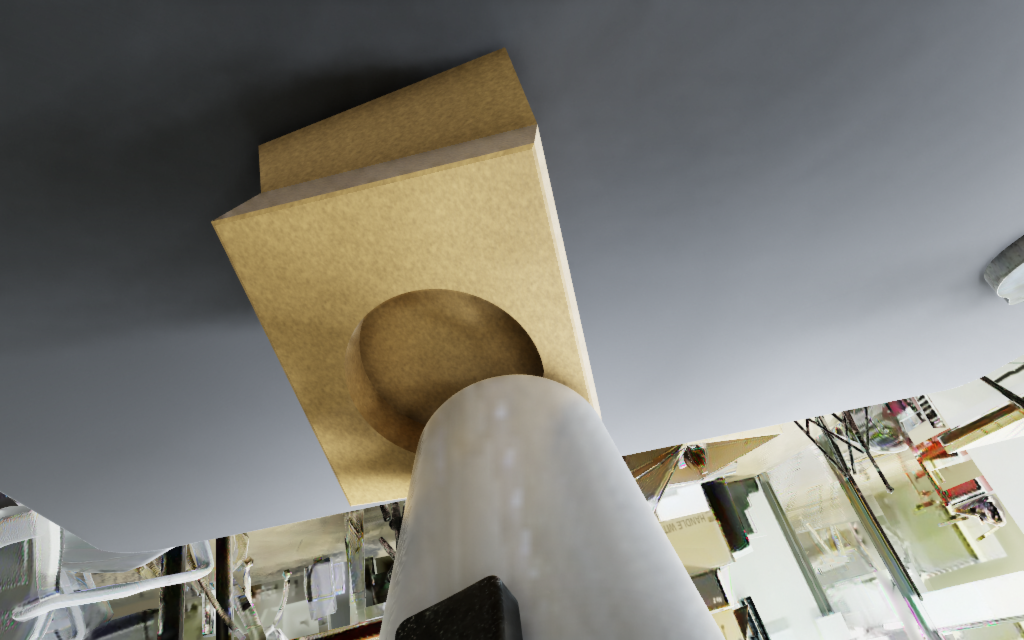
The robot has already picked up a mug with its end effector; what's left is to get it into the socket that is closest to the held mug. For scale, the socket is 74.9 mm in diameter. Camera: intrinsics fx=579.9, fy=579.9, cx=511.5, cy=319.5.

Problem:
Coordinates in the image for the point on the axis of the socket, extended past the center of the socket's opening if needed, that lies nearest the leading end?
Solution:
(439, 394)
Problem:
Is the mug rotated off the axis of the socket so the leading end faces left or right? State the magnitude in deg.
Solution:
7.8° left
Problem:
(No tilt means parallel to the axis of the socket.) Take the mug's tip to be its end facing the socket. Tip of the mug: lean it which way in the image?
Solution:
Right
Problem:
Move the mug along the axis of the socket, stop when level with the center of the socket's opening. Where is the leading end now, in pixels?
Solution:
(514, 442)
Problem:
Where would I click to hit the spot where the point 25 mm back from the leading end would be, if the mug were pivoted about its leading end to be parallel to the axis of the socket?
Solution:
(508, 506)
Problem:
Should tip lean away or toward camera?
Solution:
toward
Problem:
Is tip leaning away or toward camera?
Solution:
away
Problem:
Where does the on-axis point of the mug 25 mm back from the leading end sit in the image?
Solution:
(519, 500)
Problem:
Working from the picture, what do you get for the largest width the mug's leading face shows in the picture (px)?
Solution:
189
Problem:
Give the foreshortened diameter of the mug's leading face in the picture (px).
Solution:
158
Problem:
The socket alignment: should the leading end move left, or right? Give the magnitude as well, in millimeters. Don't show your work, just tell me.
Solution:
30.7 mm left
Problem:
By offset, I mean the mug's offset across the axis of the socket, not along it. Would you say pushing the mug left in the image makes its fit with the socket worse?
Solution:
No
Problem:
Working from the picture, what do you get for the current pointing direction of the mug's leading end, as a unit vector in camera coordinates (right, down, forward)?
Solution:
[-0.09, -0.36, 0.93]
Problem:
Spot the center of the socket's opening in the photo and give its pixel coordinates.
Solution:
(444, 381)
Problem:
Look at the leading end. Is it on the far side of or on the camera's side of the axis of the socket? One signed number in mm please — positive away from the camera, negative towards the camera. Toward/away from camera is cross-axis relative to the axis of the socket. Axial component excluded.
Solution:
22.0
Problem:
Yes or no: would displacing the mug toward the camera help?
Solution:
Yes
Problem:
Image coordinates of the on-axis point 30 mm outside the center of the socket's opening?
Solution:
(428, 431)
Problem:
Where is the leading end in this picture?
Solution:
(512, 457)
